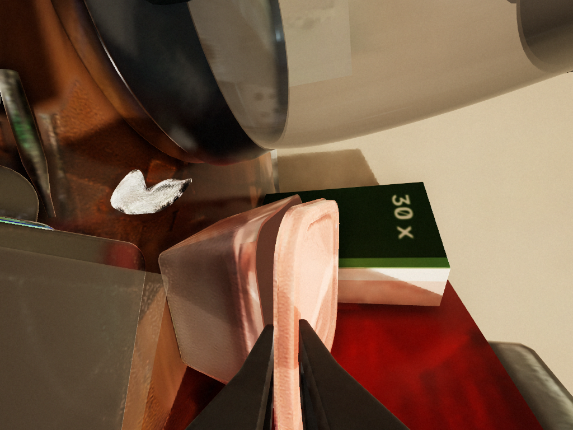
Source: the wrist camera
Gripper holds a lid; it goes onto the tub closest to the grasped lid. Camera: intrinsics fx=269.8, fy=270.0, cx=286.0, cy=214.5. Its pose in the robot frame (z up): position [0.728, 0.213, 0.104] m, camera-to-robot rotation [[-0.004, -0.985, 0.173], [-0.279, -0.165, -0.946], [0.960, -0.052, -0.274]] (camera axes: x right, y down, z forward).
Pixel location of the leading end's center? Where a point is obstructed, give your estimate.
(308, 293)
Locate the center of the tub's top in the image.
(293, 283)
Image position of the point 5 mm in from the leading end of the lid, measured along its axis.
(317, 294)
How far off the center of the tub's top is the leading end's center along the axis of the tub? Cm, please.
1.01 cm
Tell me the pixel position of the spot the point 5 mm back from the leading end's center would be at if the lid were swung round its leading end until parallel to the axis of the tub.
(317, 293)
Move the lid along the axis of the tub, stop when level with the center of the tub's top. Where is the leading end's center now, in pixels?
(291, 292)
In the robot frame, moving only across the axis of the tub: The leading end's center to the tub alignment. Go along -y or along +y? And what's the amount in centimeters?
Can't tell exactly from this view: somewhere between 0.80 cm -y and 0.20 cm +y. A closer look or another angle would help.
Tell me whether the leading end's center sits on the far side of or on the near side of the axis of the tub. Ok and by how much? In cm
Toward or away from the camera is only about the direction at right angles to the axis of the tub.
Unclear from this view: somewhere between 0.60 cm to the near side and 0.40 cm to the far side. I'd look again from closer, or from another side.
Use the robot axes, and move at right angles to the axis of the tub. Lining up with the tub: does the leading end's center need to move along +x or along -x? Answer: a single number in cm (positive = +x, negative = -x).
0.47
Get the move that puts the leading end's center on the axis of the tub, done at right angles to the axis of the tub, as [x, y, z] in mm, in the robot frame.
[4.7, -2.9, 0.0]
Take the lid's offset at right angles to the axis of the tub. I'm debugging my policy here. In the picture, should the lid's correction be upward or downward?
Upward
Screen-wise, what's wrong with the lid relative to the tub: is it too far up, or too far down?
It's too far down on the screen.
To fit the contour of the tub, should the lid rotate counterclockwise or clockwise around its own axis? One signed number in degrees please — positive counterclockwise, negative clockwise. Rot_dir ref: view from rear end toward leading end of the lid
8
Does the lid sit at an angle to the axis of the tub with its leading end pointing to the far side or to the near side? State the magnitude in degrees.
far side, 2°
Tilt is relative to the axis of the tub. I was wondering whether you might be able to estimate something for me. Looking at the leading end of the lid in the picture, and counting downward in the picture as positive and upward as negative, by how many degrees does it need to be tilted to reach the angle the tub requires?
+6°
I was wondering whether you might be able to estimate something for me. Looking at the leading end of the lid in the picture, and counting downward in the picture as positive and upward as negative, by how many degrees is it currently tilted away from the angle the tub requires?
-6°
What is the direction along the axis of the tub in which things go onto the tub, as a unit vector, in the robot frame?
[0.00, 0.00, -1.00]
